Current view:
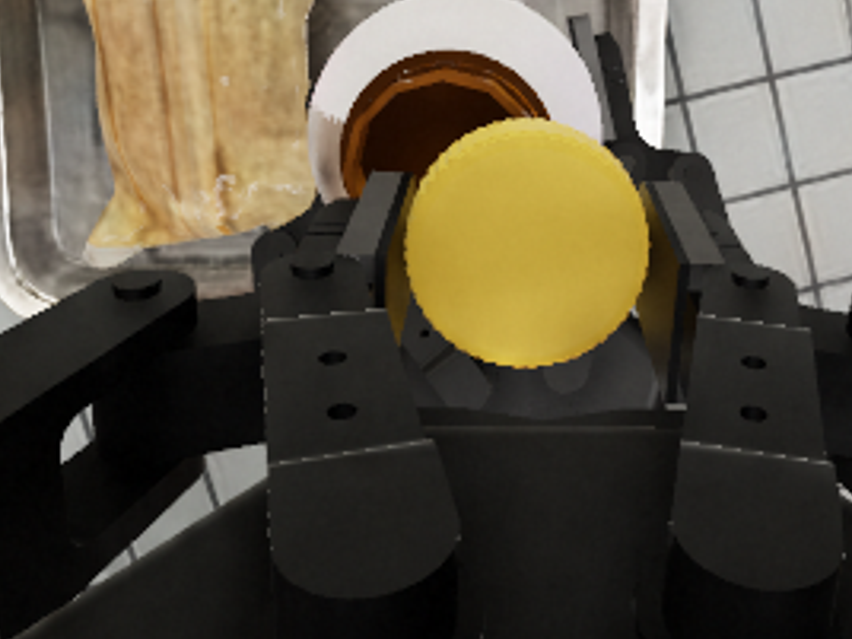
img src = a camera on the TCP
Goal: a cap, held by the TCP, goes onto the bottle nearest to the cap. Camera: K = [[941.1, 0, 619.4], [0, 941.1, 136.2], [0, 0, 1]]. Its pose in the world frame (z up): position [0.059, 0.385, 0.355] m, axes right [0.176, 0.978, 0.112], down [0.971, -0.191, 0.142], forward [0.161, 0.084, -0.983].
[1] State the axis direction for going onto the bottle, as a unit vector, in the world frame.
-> [0.00, 0.00, -1.00]

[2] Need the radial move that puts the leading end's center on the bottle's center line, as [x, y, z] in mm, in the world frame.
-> [-12.4, -12.1, 0.0]

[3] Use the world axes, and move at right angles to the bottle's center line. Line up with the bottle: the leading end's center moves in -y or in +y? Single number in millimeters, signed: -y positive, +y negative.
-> 12

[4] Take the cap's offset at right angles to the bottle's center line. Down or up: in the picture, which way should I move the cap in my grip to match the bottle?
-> up

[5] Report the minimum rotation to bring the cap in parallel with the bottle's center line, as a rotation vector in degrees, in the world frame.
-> [0, 0, 0]

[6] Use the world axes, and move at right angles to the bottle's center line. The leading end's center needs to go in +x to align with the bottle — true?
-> No

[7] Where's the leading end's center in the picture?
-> [527, 232]

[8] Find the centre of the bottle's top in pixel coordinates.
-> [444, 171]

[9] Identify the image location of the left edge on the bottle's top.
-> [342, 173]

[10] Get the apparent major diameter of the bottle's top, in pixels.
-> 200 px

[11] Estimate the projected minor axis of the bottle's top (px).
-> 190 px

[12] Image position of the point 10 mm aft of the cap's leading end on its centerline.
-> [528, 247]

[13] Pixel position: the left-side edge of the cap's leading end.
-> [408, 236]

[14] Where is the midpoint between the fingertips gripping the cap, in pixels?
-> [526, 242]

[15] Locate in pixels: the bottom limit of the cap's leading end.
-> [529, 344]

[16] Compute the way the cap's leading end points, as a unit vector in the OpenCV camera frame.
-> [-0.12, -0.14, 0.98]

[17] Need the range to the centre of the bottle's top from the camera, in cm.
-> 16.5 cm

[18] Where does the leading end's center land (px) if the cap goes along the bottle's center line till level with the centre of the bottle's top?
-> [527, 226]
